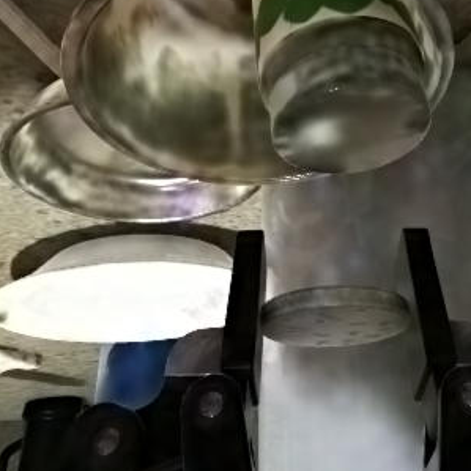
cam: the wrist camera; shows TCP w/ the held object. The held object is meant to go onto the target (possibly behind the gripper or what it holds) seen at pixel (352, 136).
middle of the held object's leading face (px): [334, 309]
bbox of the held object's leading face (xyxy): [258, 283, 408, 328]
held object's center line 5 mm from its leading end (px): [335, 329]
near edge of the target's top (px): [348, 86]
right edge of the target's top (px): [432, 124]
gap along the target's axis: 34 mm
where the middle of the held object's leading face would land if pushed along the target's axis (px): [319, 191]
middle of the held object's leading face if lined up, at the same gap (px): [376, 270]
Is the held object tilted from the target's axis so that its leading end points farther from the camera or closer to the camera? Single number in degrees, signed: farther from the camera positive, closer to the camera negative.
3
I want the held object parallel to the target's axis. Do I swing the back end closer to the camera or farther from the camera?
farther
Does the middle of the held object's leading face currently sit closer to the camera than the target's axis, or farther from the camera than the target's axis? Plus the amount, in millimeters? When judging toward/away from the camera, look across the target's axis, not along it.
farther, 27 mm
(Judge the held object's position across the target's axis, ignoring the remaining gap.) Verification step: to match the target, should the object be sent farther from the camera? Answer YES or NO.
NO
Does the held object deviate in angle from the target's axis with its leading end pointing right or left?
right
